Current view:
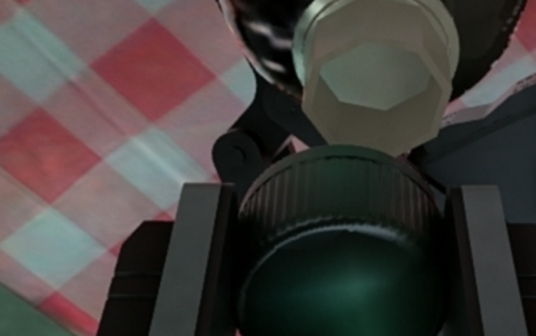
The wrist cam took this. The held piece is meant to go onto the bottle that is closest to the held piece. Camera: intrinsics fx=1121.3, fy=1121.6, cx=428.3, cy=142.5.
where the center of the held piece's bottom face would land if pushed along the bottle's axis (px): (343, 129)
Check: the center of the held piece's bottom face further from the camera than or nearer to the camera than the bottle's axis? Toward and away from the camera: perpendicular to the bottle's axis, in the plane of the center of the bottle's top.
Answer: further
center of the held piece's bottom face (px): (340, 230)
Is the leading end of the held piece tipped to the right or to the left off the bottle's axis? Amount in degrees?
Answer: 1° left
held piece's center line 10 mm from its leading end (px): (340, 273)
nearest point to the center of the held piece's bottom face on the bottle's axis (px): (378, 198)
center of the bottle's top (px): (376, 99)
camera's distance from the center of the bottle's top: 18.2 cm
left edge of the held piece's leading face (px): (237, 231)
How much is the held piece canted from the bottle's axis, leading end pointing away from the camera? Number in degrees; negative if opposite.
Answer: 3
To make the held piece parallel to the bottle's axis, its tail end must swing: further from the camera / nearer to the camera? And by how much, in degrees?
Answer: 3° further
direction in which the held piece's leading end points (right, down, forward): [-0.06, -0.51, 0.86]
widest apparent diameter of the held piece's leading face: 205 px
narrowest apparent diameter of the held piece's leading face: 167 px
